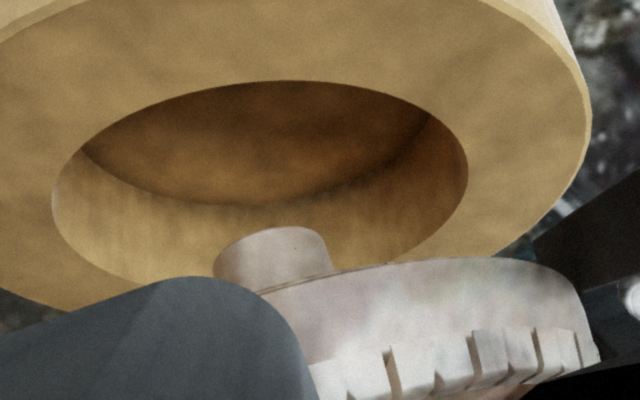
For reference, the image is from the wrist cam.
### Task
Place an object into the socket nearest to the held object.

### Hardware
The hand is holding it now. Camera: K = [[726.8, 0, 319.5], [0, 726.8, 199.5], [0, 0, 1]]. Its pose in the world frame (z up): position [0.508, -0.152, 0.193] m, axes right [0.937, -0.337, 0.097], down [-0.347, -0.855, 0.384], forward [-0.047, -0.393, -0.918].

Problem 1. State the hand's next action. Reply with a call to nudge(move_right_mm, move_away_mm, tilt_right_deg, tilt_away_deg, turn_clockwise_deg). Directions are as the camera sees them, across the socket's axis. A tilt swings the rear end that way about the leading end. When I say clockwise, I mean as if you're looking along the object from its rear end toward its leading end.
nudge(0.6, 5.6, -9, 2, 0)
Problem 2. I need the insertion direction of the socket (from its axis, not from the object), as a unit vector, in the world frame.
[0.16, 0.58, -0.80]
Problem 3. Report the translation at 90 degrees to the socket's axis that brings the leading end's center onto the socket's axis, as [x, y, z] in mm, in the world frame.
[-0.7, -4.4, -3.3]
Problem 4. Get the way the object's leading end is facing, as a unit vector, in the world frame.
[0.00, 0.59, -0.81]
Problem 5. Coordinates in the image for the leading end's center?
(268, 256)
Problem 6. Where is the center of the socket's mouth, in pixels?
(267, 212)
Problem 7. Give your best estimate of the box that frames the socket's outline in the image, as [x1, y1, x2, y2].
[51, 81, 468, 295]
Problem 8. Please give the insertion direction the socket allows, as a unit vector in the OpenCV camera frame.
[-0.13, -0.86, 0.50]
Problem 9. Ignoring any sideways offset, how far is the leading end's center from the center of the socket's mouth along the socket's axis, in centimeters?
1.1 cm
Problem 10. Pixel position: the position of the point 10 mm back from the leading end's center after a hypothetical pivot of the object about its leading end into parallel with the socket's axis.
(273, 312)
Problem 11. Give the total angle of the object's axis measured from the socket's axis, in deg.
9 degrees
